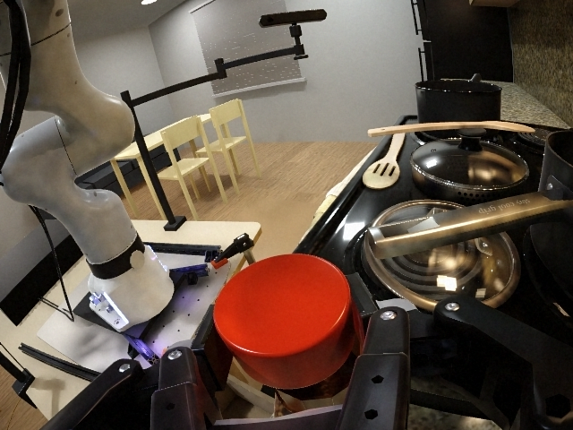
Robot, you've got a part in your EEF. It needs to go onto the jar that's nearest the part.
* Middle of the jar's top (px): (314, 353)
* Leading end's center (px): (293, 337)
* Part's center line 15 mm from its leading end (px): (286, 317)
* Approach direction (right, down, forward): [0.21, 0.84, 0.50]
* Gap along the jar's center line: 10.8 mm
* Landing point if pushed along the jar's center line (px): (297, 349)
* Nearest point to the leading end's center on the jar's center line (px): (310, 341)
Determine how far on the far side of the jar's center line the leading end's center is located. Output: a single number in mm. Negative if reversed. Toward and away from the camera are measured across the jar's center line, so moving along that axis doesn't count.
5.4
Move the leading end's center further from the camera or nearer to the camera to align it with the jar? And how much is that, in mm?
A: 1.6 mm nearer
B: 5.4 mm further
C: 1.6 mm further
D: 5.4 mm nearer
D
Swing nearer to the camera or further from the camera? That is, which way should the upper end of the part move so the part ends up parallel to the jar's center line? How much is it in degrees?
0.1 degrees further
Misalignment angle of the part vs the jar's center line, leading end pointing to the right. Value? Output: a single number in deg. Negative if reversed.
0.7
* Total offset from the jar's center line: 8.6 mm
